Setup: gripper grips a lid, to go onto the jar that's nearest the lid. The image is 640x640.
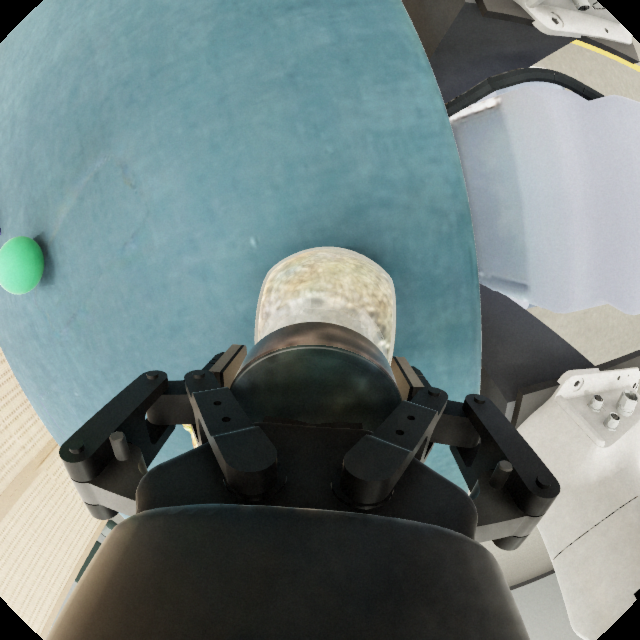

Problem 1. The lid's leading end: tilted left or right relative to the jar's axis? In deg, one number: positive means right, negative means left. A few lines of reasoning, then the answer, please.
Leading end at (315, 395)
10 mm back along its center line: (314, 410)
If it were straight, that would be at (313, 411)
The difference has a component of 1.5 px right
At about 2.6 px/mm, that's 1.5 / 2.6 = 0.6 mm
Its rear end leans asin(0.6 / 10) = 3° that way, so its leading end points left
Answer: -3
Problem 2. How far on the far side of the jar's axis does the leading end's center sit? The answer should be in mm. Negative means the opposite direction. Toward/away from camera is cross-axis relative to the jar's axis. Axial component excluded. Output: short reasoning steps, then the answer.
Leading end at (315, 395), jar at (316, 384)
Gap along the axis ≈ 5.7 mm
Pushed straight on, it lands at (317, 387)
Its miss has a component of 2.6 px away from the camera
Scale that way ≈ 1.86 px/mm
Offset = 2.6 / 1.86 = 1.4 mm
Answer: +1.4
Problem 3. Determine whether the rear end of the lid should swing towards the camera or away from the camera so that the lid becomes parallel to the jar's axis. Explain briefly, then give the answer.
If it were straight, the lid would be seen about 38° from end-on
It's seen about 34° from end-on
Its rear end leans 38 - 34 = 4° towards the camera, so its leading end points away from the camera
Answer: Away
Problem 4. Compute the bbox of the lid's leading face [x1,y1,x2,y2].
[238, 321, 394, 450]
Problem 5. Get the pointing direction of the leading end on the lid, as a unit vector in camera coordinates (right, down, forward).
[0.02, -0.33, 0.94]
